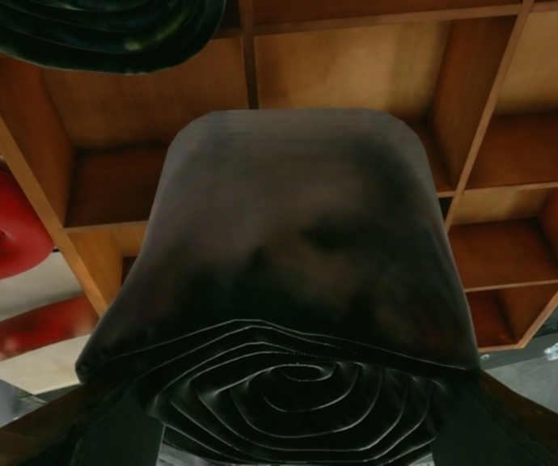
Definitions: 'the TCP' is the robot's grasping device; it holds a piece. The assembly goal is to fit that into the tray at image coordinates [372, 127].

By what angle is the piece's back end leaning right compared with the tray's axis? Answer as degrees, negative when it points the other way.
-6
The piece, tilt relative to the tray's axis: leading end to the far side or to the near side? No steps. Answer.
Far side
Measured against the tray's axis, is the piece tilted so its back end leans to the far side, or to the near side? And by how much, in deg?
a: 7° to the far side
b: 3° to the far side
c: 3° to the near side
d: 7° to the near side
d
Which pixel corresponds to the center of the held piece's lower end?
(293, 211)
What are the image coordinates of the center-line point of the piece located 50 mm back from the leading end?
(292, 346)
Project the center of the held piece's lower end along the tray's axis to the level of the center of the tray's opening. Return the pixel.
(282, 142)
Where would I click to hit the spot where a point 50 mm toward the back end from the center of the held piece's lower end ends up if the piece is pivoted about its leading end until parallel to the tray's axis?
(315, 353)
